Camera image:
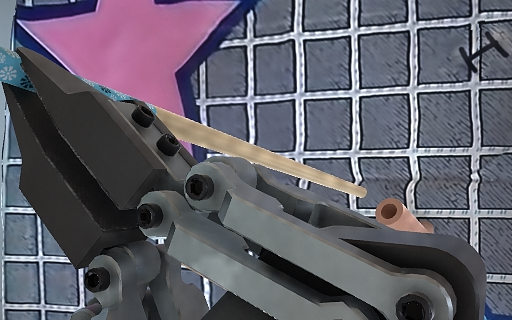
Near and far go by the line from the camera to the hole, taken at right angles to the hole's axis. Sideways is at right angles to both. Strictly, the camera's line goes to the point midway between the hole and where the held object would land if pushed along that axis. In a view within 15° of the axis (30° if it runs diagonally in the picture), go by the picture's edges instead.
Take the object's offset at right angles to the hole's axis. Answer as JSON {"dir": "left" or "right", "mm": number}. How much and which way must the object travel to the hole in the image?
{"dir": "right", "mm": 3.0}

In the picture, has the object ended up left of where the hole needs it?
Yes

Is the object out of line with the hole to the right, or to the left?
left

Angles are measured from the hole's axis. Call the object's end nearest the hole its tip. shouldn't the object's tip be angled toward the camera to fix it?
yes

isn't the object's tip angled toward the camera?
no

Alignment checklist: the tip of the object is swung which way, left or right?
right

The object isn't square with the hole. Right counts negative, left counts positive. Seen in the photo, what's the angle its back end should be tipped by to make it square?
-12°

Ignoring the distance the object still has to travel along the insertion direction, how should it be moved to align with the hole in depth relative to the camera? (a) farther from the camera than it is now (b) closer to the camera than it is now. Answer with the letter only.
b
